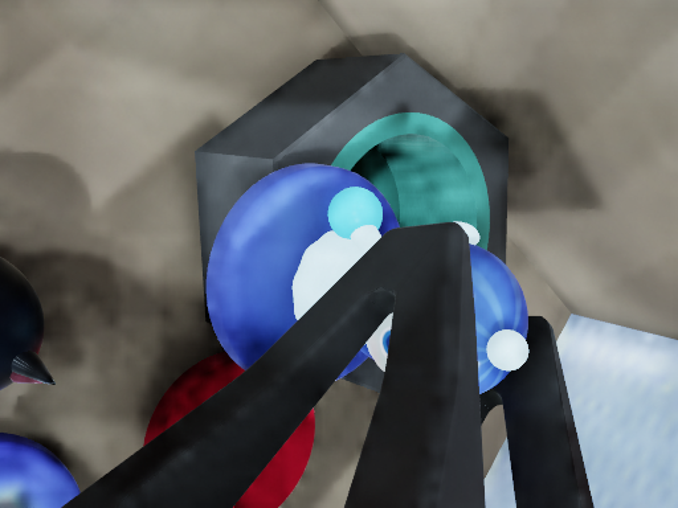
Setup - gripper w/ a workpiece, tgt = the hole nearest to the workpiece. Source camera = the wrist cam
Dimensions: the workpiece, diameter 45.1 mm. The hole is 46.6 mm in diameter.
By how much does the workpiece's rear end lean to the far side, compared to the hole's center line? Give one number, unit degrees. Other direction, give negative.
0.0
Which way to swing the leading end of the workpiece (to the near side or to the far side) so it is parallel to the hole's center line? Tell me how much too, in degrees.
0.0 degrees
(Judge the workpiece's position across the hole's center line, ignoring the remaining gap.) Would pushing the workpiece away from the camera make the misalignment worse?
No
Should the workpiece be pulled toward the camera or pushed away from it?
pushed
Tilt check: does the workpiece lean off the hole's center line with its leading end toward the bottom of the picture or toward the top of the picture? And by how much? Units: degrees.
0.7 degrees up
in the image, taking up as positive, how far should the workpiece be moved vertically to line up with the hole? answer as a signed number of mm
+13.0 mm
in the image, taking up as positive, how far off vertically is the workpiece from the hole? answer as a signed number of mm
-13.0 mm
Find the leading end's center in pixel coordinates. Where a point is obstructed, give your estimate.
(304, 274)
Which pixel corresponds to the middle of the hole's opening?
(407, 237)
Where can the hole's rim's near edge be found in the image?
(329, 215)
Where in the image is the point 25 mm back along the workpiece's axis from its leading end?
(385, 300)
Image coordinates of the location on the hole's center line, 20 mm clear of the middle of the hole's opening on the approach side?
(473, 249)
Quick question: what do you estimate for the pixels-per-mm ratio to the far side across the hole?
3.2
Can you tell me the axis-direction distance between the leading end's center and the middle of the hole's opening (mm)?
2.3
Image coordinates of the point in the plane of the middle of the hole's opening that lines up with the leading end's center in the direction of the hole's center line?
(297, 272)
